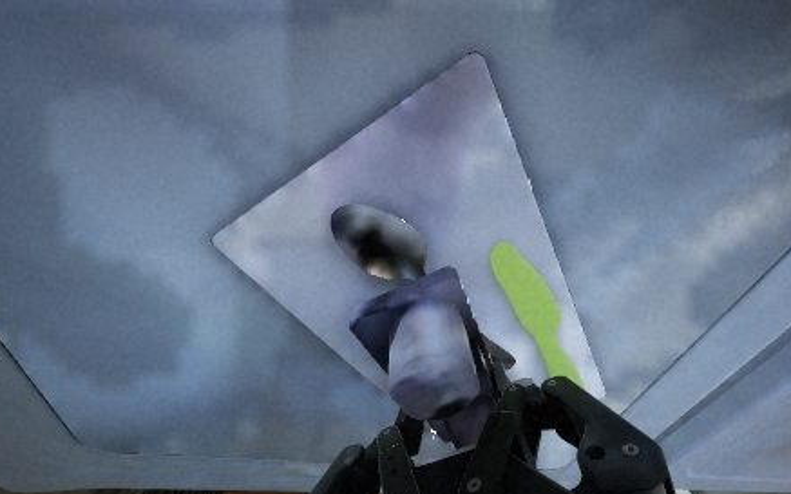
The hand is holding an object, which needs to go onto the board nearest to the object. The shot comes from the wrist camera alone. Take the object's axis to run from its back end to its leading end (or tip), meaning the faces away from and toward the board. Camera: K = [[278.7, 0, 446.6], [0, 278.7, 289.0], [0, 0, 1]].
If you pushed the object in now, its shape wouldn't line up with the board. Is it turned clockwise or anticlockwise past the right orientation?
It's turned clockwise past it.
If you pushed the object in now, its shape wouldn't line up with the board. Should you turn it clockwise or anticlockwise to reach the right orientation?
Turn it anticlockwise.
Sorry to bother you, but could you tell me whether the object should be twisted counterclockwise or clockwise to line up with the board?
Counterclockwise
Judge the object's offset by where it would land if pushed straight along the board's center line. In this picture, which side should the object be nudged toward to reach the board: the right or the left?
It should be nudged toward the right.
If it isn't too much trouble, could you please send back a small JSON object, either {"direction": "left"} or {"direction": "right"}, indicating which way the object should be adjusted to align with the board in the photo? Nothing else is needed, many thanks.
{"direction": "right"}
